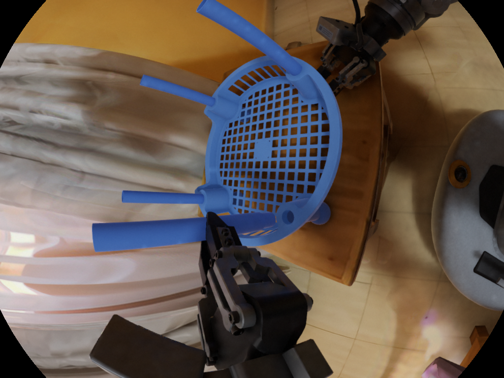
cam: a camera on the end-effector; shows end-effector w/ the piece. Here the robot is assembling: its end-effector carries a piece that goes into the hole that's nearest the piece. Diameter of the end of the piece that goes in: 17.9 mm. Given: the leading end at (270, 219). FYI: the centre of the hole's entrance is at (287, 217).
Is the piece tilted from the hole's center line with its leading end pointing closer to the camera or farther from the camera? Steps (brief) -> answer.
If it were straight, the piece would be seen about 39° from end-on
It's seen about 43° from end-on
Its rear end leans 43 - 39 = 4° farther from the camera, so its leading end points closer to the camera
So: closer

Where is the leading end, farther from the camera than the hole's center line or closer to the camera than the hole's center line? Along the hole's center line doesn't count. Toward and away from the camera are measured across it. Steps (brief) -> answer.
Leading end at (270, 219), hole at (287, 217)
Gap along the axis ≈ 29.5 mm
Pushed straight in, it lands at (284, 217)
Its miss has a component of 3.2 px farther from the camera
Scale that way ≈ 0.63 px/mm
Offset = 3.2 / 0.63 = 5.1 mm
So: farther

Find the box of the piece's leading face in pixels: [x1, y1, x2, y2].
[265, 211, 276, 226]

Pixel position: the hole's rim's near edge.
(293, 216)

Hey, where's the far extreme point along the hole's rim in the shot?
(282, 218)

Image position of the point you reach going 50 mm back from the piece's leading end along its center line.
(237, 224)
